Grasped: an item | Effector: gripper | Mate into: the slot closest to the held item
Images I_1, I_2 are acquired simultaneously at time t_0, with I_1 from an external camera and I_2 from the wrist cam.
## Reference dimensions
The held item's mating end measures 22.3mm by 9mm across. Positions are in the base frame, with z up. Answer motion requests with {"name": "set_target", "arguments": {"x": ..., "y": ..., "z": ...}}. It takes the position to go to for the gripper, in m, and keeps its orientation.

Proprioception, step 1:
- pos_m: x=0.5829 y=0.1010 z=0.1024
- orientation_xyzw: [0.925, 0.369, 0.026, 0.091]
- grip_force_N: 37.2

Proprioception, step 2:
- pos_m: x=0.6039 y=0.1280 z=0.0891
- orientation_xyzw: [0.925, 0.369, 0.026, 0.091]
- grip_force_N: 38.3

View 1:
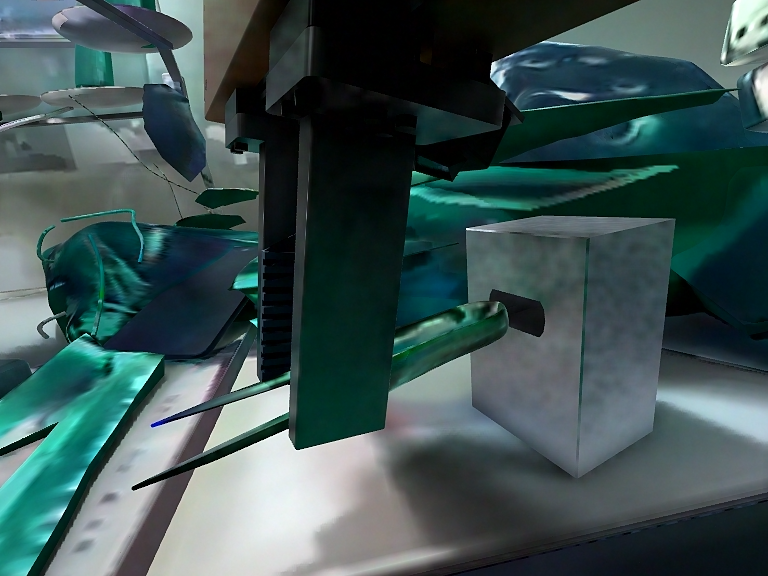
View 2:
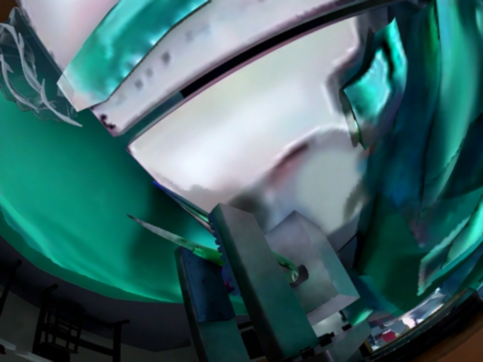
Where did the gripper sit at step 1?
x=0.5829 y=0.1010 z=0.1024

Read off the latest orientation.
[0.925, 0.369, 0.026, 0.091]

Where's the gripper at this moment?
x=0.6039 y=0.1280 z=0.0891
